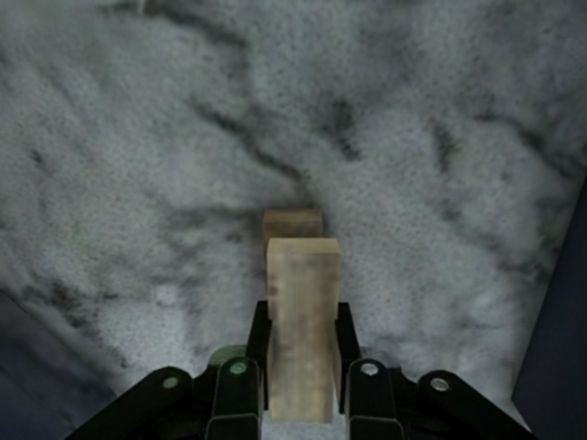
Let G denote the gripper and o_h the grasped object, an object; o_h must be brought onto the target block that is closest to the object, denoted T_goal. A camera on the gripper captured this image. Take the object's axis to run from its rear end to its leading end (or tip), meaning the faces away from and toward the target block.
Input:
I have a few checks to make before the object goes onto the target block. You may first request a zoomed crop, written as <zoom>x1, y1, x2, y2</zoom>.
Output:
<zoom>140, 170, 410, 440</zoom>
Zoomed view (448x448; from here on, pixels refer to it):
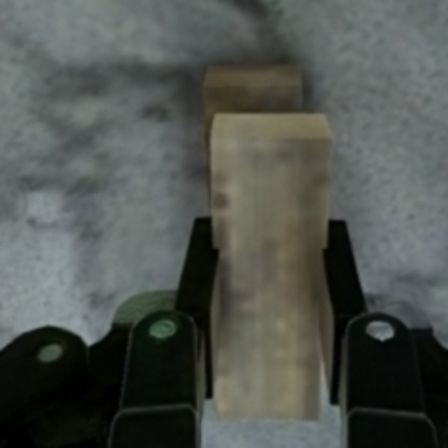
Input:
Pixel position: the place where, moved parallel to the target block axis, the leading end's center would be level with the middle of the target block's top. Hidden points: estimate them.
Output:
(267, 209)
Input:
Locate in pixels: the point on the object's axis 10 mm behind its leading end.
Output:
(269, 279)
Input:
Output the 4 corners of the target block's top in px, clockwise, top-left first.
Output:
(201, 85), (303, 84), (300, 318), (213, 318)
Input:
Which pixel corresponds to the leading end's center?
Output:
(268, 254)
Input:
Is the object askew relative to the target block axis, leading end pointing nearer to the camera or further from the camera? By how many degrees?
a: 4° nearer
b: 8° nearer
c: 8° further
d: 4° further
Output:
d
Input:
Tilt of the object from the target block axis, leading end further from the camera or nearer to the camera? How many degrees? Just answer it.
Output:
4° further
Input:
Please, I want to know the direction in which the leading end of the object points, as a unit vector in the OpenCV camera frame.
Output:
[0.01, -0.32, 0.95]
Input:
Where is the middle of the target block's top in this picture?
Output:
(255, 211)
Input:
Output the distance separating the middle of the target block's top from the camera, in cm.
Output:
17.9 cm
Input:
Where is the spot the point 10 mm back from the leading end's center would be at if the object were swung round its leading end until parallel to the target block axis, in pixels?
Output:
(269, 281)
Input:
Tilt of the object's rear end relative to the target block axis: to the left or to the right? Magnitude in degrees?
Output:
0°
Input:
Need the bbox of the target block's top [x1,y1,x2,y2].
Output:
[201, 84, 303, 318]
